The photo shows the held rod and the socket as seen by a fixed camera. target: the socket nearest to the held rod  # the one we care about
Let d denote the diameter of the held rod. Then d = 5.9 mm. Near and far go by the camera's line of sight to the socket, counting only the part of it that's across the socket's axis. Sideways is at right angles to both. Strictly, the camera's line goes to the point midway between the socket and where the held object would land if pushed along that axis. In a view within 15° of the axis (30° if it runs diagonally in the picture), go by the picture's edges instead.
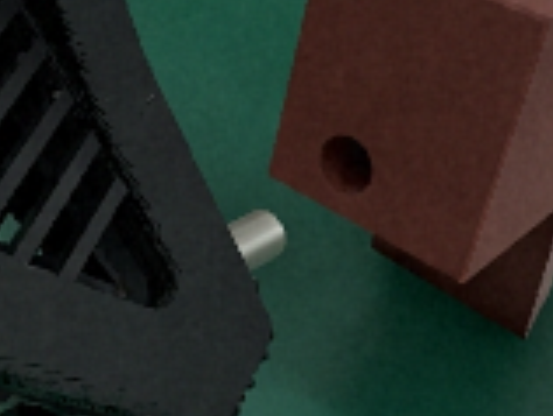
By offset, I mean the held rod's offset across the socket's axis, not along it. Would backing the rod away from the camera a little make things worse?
No
